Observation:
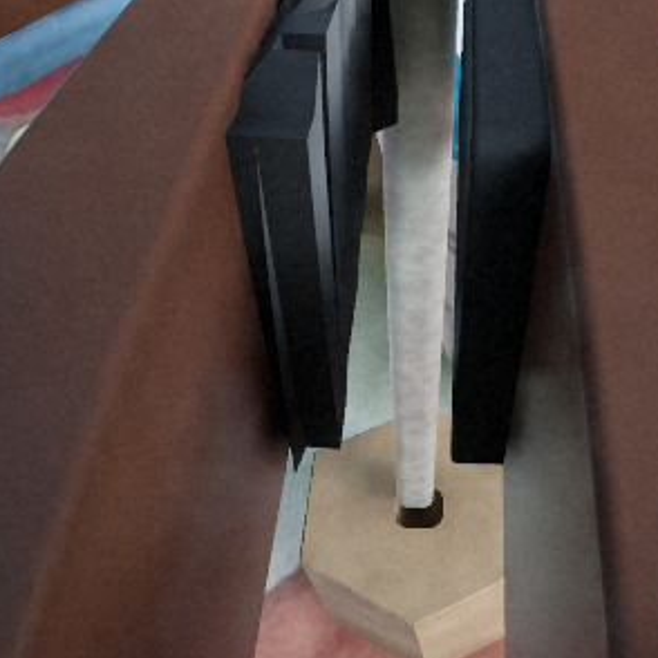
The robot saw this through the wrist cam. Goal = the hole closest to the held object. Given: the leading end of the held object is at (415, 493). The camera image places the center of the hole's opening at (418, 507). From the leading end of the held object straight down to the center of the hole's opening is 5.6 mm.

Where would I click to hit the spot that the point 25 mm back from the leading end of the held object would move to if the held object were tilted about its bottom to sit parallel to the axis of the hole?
(404, 432)

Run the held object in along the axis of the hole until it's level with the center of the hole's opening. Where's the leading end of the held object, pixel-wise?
(417, 504)

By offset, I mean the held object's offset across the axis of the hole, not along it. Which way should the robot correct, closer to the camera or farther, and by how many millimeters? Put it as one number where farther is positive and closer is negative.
-1 mm

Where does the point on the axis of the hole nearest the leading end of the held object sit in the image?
(416, 496)

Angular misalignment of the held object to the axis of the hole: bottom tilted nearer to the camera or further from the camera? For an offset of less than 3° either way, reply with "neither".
further

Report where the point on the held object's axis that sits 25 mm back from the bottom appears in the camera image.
(415, 445)
